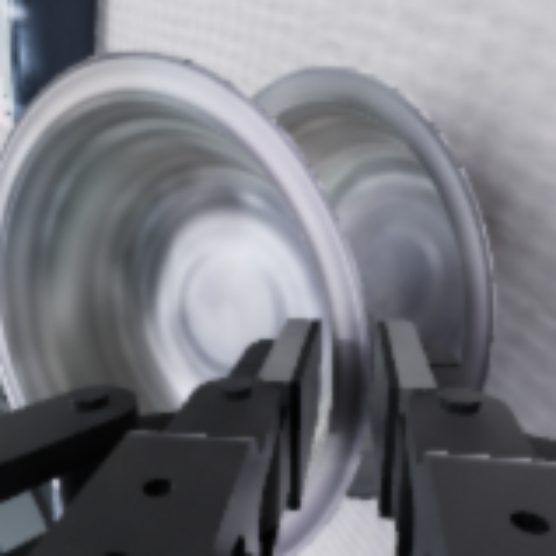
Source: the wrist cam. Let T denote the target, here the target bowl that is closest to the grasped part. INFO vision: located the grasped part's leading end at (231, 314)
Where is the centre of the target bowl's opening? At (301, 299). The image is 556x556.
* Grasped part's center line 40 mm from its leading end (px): (140, 340)
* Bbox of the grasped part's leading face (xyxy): [151, 199, 330, 419]
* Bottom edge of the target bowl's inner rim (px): (334, 475)
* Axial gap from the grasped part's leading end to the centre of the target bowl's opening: 20 mm
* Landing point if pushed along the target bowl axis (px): (279, 304)
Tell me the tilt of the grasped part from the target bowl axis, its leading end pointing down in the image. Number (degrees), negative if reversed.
-2.9
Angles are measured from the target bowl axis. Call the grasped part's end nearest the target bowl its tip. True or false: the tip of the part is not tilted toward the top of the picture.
False
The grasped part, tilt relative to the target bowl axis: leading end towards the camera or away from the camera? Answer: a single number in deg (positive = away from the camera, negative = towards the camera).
19.6
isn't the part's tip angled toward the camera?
no
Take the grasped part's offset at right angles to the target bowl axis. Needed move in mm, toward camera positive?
12 mm
